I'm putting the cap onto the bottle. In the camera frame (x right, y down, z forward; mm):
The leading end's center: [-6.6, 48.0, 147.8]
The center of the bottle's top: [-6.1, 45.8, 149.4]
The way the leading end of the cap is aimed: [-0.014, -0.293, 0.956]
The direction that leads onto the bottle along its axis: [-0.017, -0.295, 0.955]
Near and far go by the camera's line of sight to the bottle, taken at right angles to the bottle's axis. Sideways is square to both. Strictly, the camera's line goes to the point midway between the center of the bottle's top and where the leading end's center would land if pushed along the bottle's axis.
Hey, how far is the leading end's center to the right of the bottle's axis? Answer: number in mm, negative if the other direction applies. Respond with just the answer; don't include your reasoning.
-0.5
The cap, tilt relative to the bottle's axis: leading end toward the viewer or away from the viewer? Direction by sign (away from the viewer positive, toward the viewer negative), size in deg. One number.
0
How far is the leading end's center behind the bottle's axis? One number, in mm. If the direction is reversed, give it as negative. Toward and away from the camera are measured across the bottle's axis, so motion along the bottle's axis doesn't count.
1.7
